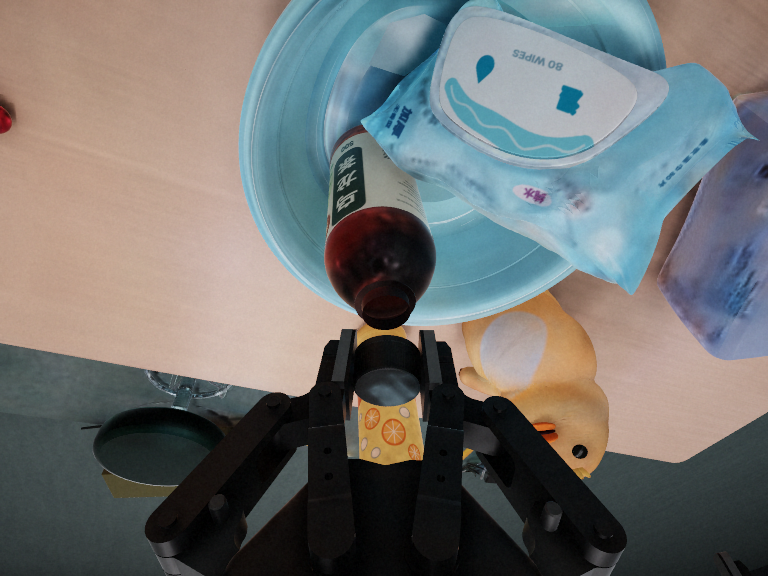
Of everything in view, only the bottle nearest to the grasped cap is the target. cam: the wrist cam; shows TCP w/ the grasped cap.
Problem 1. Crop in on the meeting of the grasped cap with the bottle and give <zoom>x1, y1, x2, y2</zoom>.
<zoom>310, 230, 480, 400</zoom>
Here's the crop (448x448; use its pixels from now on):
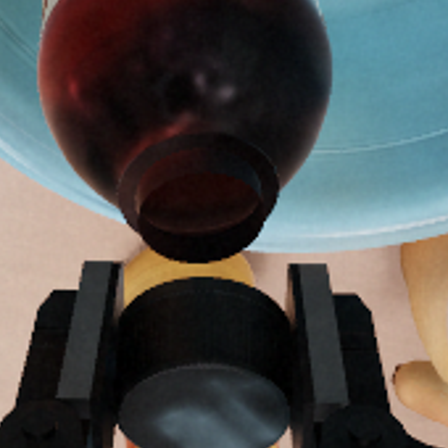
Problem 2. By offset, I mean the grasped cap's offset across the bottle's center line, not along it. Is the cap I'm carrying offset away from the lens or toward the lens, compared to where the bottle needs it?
It's offset away from the lens.
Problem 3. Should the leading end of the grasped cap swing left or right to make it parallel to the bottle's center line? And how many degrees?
5° left
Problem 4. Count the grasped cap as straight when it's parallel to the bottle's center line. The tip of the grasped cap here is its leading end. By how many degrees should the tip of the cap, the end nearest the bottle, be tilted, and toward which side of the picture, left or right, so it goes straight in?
5° to the left
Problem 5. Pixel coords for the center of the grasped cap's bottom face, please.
[203, 334]
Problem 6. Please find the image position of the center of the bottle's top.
[198, 195]
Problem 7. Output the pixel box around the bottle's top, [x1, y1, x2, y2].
[117, 133, 278, 251]
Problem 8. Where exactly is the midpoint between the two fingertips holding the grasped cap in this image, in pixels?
[204, 324]
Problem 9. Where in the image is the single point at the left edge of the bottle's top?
[117, 204]
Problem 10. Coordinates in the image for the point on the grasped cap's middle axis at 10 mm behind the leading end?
[203, 380]
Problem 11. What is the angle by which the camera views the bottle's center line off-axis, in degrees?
44
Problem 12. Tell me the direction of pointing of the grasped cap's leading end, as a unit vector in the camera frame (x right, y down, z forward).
[0.02, -0.67, 0.75]
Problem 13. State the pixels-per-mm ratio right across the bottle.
5.1
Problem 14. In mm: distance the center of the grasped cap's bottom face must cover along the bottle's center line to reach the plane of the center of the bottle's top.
33.7 mm
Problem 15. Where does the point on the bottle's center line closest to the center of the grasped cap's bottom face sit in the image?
[214, 327]
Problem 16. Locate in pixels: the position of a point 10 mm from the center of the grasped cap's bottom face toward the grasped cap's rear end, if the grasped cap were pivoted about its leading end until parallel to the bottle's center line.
[208, 380]
